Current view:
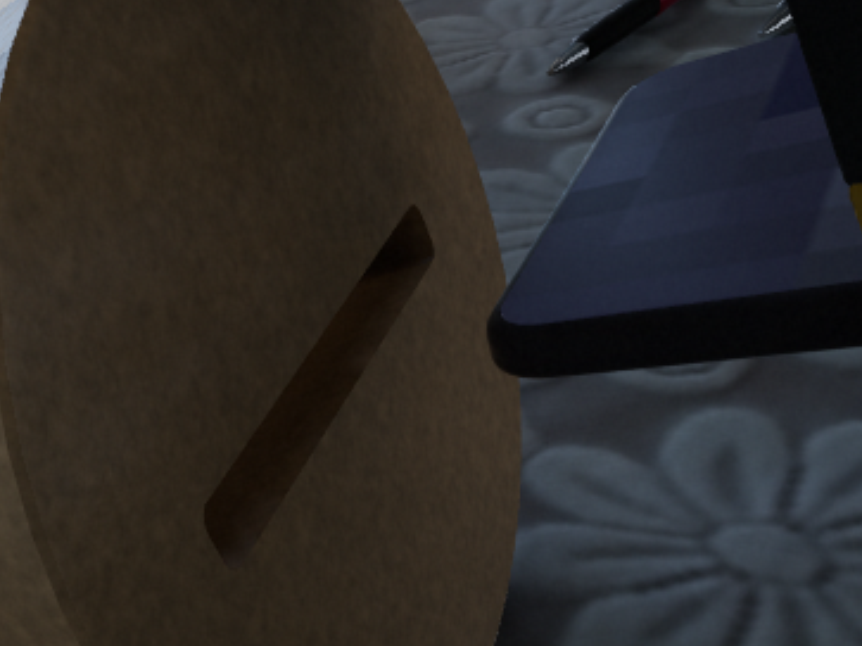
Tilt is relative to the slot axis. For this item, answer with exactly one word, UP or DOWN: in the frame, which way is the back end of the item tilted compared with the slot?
DOWN

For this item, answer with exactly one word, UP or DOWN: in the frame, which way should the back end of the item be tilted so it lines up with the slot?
UP

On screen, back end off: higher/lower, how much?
Lower, 5.7°

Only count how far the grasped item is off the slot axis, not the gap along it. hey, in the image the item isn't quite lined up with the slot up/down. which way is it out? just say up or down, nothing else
up

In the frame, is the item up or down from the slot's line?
It's up from the line in the frame.

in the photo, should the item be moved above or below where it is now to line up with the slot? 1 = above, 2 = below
2

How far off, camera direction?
24 mm too far from the camera.
